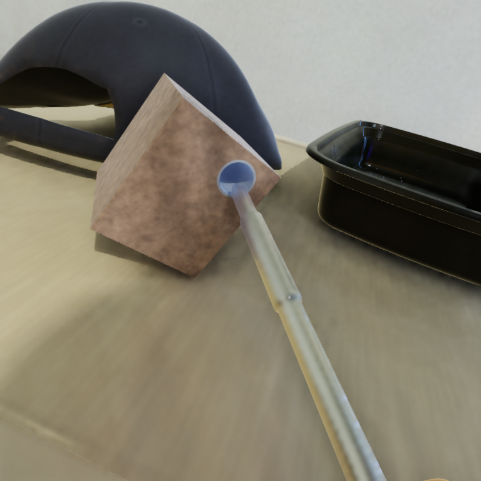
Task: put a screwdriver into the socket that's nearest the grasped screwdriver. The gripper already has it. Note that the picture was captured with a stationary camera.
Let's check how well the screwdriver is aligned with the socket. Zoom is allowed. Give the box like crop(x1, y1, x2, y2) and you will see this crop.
crop(190, 150, 290, 250)
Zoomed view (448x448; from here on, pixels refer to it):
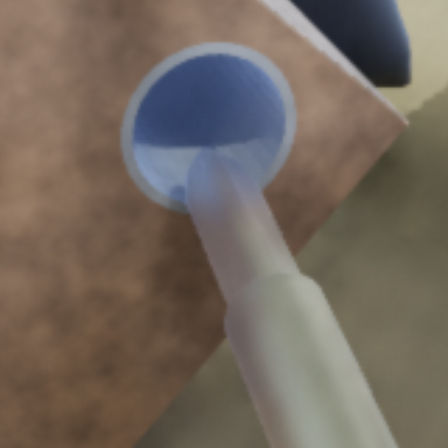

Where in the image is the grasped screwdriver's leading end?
(203, 152)

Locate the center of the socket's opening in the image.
(210, 130)

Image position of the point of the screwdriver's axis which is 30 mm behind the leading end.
(306, 386)

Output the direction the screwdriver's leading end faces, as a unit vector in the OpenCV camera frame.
[-0.25, -0.66, 0.71]

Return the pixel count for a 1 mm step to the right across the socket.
11.5

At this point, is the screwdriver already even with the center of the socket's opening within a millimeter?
yes

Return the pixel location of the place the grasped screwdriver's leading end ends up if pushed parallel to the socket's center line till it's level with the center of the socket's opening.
(201, 149)

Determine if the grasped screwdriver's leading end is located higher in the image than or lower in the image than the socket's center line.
lower

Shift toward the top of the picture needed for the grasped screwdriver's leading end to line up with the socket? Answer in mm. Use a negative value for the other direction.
2

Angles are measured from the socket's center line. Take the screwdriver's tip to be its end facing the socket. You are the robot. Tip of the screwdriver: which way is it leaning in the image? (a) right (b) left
a

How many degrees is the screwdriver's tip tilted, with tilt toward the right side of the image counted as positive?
2°

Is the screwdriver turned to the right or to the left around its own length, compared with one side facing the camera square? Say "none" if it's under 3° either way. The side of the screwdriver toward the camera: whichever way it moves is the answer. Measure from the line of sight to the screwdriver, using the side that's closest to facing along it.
left

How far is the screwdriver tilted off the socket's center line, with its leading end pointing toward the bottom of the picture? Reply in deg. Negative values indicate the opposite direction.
-9

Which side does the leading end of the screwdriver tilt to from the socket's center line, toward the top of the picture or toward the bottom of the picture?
up
